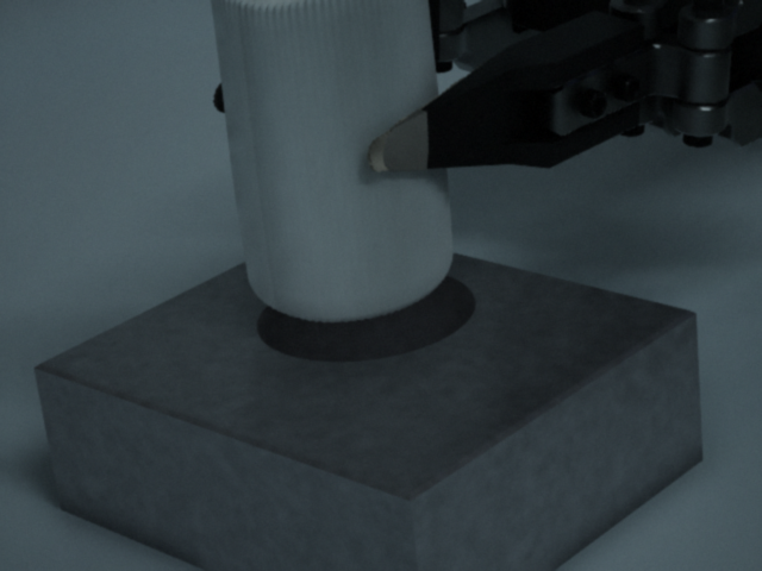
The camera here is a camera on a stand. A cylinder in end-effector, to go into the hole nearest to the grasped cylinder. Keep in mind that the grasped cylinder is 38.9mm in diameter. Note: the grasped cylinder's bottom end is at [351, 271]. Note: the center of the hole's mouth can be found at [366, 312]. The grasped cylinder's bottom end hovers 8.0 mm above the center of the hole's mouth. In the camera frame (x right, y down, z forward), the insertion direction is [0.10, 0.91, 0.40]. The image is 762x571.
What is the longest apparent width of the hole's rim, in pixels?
220
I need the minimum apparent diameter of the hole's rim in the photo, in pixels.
90
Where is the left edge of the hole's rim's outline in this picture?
[255, 325]
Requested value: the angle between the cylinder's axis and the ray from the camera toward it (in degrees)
58
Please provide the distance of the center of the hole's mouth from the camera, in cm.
37.9 cm
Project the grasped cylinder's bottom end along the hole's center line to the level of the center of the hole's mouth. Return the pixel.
[356, 310]
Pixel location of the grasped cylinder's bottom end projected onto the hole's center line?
[361, 273]
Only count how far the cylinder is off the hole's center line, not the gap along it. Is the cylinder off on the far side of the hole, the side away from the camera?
Yes
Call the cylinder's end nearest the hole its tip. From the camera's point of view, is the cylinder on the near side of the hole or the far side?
The far side.
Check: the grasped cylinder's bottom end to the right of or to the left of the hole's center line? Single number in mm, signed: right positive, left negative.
-1.7
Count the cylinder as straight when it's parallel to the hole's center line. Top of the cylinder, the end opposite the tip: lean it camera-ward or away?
Away
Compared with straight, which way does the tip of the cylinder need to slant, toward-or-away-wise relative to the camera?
Toward the camera
